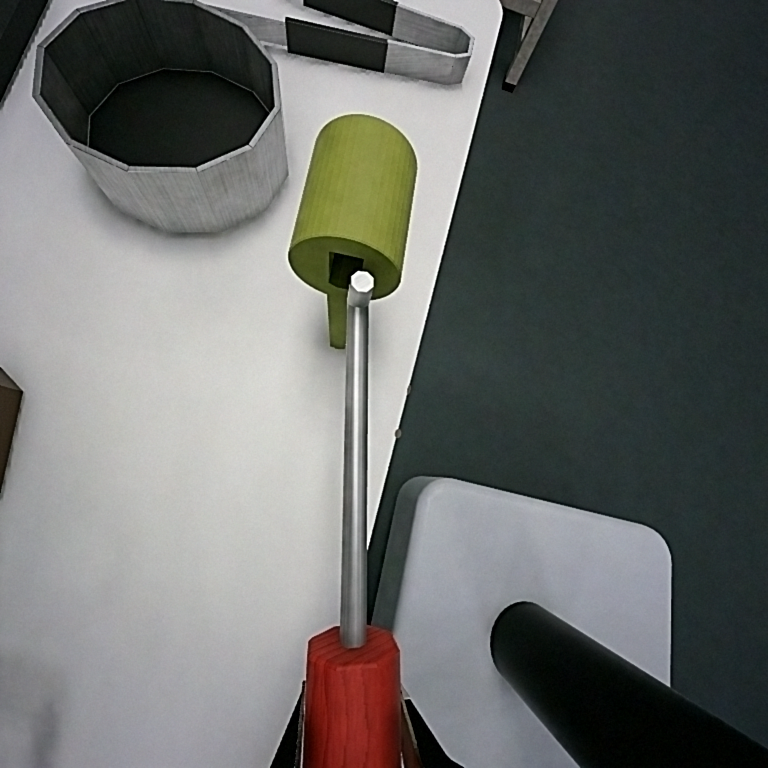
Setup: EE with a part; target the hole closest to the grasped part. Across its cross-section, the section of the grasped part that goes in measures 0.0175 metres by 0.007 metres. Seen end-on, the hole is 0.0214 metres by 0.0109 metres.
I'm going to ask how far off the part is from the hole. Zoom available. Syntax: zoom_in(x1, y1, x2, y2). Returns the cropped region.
zoom_in(160, 150, 470, 460)
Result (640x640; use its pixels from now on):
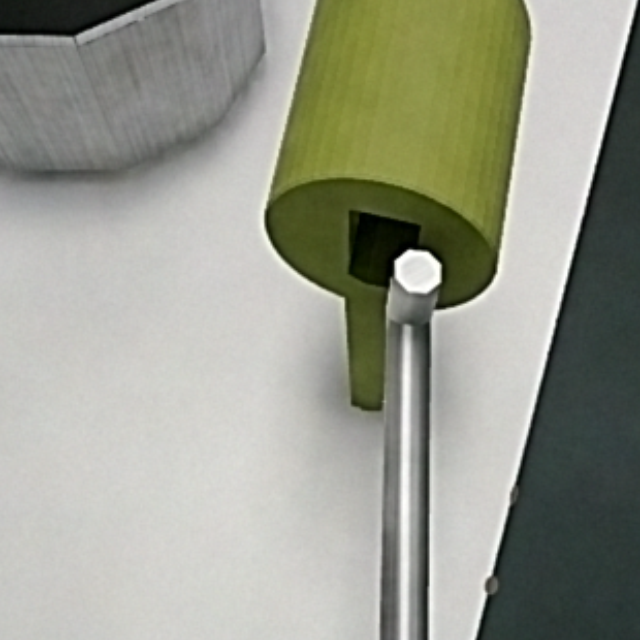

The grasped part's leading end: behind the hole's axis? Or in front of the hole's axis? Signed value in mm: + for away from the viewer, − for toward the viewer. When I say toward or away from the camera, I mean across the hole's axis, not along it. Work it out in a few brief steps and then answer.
Leading end at (412, 279), hole at (381, 254)
Gap along the axis ≈ 5.7 mm
Pushed straight in, it lands at (417, 247)
Its miss has a component of 15.2 px toward the viewer
Scale that way ≈ 3.32 px/mm
Offset = 15.2 / 3.32 = 4.6 mm
Final answer: -4.6

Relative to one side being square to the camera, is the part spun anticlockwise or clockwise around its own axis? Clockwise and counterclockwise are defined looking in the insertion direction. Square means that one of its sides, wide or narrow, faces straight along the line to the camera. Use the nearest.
clockwise

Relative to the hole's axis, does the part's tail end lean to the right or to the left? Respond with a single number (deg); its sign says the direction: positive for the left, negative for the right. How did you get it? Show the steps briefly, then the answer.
Leading end at (412, 279)
30 mm back along its center line: (409, 463)
If it were straight, that would be at (379, 459)
The difference has a component of 30.4 px to the right
At about 6.82 px/mm, that's 30.4 / 6.82 = 4.5 mm
Its tail end leans asin(4.5 / 30) = 9° that way, so its leading end points to the left
Final answer: -9

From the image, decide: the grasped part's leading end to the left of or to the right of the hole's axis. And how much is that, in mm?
right, 5.5 mm
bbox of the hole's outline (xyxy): [347, 209, 419, 289]
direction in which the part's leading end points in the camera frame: [0.00, -0.97, 0.24]
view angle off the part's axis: 61°
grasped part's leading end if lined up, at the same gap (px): (375, 285)
